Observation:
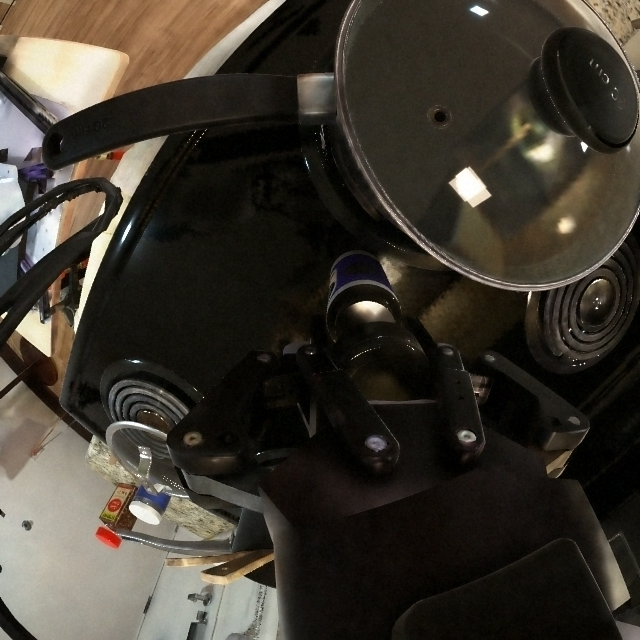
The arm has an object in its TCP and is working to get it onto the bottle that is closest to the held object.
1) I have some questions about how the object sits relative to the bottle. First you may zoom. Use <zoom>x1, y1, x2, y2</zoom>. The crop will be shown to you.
<zoom>290, 270, 450, 430</zoom>
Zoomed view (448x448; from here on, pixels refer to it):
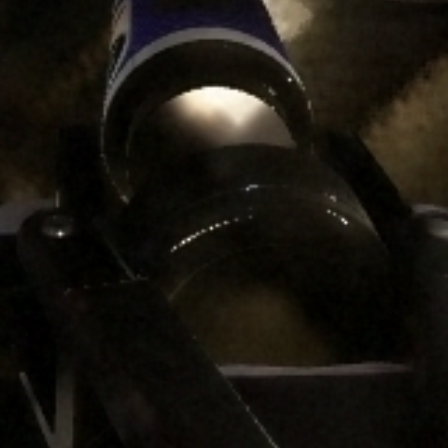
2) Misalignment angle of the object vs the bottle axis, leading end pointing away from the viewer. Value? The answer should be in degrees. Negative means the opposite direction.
-3
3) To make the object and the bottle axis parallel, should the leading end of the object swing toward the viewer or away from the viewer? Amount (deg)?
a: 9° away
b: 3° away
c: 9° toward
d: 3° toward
b
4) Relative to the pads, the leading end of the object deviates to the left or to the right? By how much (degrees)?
1° left
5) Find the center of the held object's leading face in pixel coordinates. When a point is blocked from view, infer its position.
(236,262)
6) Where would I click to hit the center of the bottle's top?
(212,167)
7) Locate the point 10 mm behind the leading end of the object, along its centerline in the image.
(248,299)
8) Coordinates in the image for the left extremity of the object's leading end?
(104,289)
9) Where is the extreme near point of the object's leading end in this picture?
(219,144)
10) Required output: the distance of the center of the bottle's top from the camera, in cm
17.4 cm
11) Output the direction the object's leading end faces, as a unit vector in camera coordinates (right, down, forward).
[-0.04, -0.45, 0.89]
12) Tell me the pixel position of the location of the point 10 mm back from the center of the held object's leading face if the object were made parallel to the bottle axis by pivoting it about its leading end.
(242,297)
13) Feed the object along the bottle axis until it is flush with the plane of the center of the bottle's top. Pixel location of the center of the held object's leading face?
(221,167)
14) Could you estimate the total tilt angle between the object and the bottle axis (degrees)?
6
